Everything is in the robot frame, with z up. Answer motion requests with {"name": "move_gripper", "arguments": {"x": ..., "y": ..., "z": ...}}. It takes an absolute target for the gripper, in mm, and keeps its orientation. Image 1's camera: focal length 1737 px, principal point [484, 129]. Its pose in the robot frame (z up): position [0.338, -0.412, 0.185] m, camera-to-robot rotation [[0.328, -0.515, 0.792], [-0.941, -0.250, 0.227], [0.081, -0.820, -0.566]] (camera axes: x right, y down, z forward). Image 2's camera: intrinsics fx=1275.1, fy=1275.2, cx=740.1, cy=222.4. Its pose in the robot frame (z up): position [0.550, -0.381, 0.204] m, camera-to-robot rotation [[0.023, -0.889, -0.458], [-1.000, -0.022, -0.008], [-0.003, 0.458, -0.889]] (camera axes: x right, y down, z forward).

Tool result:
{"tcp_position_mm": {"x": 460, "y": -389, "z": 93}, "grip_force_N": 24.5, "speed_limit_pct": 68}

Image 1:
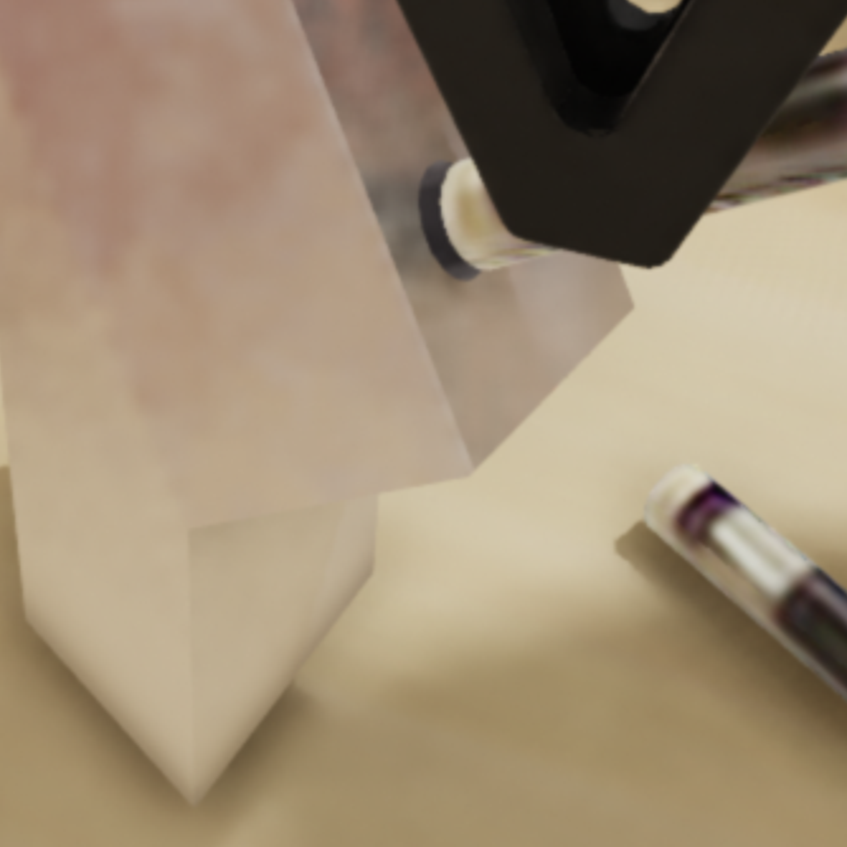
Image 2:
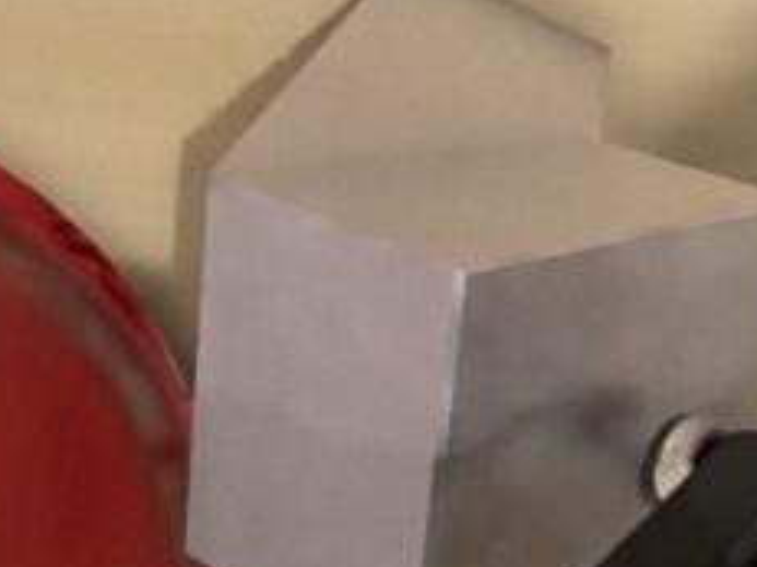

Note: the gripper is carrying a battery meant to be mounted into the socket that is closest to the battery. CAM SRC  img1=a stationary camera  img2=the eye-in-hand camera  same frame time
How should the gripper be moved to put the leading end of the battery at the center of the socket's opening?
{"name": "move_gripper", "arguments": {"x": 459, "y": -389, "z": 93}}
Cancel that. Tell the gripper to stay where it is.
{"name": "move_gripper", "arguments": {"x": 460, "y": -389, "z": 93}}
